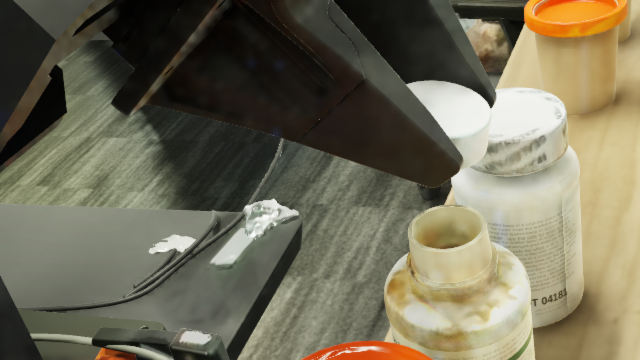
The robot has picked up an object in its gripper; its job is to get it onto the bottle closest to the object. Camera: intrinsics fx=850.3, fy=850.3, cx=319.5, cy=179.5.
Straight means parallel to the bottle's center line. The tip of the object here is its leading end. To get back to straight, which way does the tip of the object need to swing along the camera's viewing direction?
Toward the camera

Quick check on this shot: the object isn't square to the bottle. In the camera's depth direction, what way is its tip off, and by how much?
Away from the camera, 5.3°

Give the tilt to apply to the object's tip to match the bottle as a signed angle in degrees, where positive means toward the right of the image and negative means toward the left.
+13.6°

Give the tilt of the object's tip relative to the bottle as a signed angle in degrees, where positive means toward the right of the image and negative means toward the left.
-13.6°
